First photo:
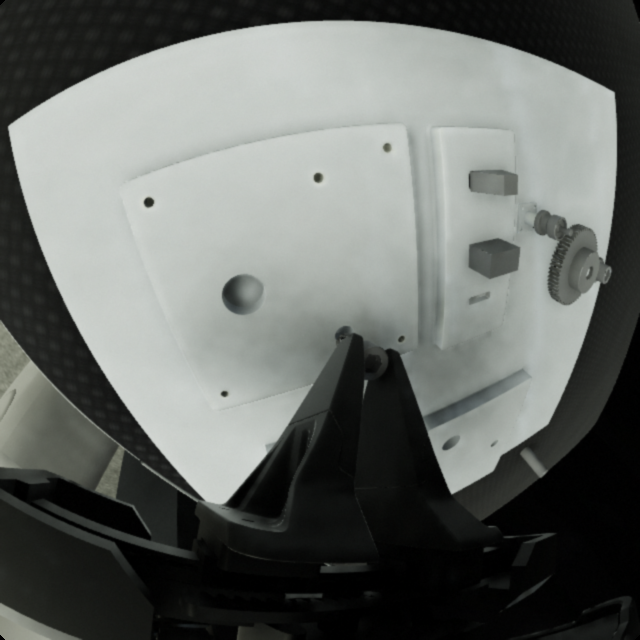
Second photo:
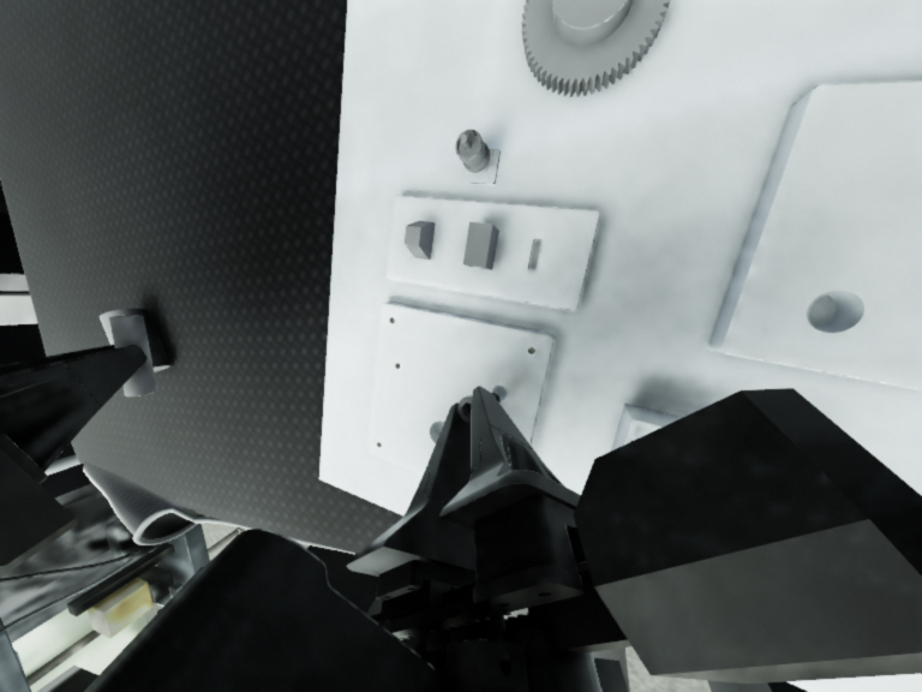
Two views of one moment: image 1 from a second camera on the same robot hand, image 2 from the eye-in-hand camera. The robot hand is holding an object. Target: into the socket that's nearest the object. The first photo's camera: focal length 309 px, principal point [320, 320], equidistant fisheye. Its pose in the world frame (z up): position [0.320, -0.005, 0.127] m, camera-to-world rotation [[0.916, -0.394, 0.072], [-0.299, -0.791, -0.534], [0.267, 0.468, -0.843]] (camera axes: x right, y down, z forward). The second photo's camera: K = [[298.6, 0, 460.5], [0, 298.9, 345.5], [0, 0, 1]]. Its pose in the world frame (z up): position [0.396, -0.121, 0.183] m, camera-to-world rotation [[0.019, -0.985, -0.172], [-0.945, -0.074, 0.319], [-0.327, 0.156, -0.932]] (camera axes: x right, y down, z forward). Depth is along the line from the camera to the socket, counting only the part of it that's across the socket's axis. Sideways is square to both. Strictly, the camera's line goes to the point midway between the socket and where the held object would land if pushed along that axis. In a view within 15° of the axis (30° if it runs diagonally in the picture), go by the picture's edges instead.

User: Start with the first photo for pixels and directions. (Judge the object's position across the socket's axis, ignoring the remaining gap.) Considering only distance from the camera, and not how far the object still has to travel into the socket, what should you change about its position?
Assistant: Move it farther from the camera
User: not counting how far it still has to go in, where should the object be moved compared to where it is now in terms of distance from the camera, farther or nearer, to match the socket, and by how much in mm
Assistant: farther, 2.1 mm
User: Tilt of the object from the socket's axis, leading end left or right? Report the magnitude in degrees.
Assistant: left, 9 degrees
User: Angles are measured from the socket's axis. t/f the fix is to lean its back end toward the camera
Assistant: false
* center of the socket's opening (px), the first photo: [344, 334]
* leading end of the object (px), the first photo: [344, 341]
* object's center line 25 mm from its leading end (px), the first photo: [369, 361]
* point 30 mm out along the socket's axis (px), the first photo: [370, 374]
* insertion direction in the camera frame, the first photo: [-0.27, -0.47, 0.84]
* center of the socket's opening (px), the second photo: [499, 392]
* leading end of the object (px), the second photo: [493, 399]
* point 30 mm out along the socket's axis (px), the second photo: [487, 411]
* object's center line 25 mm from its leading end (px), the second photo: [471, 408]
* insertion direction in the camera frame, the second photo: [0.33, -0.16, 0.93]
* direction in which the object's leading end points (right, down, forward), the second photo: [0.55, -0.03, 0.84]
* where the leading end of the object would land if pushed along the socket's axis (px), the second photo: [496, 395]
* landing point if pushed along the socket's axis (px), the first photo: [339, 333]
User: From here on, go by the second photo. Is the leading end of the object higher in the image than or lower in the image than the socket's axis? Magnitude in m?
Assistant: lower, 0.0020 m
